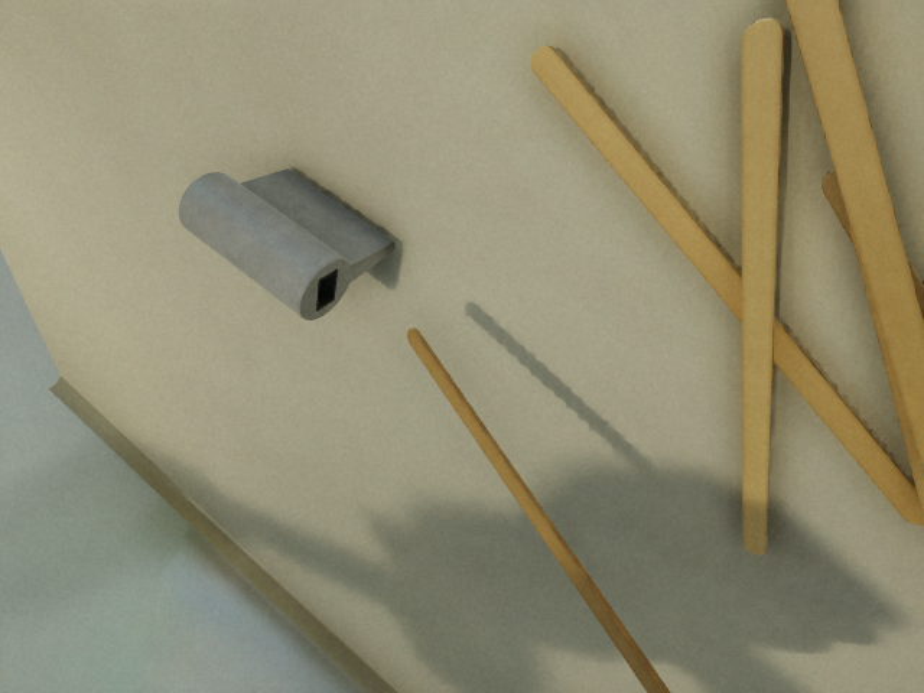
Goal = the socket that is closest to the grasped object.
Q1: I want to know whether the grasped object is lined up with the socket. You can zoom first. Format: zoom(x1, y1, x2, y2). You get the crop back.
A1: zoom(230, 140, 540, 450)
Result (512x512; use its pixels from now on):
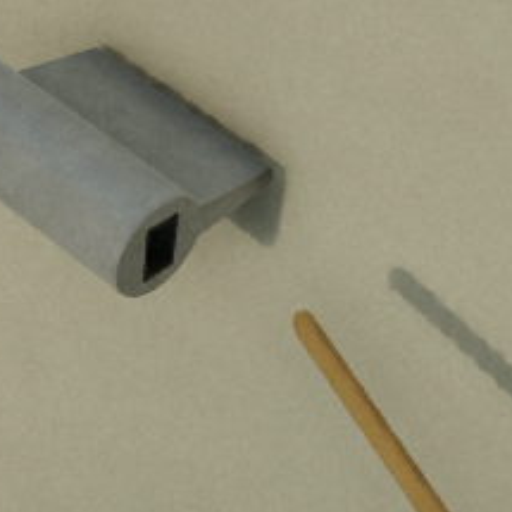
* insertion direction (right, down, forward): [-0.79, -0.57, 0.21]
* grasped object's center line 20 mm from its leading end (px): [378, 432]
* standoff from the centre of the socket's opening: 22.1 mm
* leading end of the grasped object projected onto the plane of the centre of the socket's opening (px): [175, 226]
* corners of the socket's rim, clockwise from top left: [149, 233], [175, 217], [170, 261], [145, 278]
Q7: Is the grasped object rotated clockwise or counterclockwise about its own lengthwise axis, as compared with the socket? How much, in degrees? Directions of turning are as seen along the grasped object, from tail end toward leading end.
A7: Can't tell exactly from this view: somewhere between 13.0 degrees clockwise and 18.0 degrees counterclockwise. I'd look again from closer, or from another side.
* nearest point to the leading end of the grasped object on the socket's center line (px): [280, 337]
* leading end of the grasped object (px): [296, 314]
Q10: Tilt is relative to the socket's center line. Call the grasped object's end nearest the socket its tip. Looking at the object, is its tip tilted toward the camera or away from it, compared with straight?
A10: away
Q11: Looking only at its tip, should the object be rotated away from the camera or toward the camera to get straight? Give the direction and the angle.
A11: Toward the camera, 6.4°
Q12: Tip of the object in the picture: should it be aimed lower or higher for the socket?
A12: lower
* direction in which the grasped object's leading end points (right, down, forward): [-0.55, -0.77, 0.32]
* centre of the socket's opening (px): [160, 248]
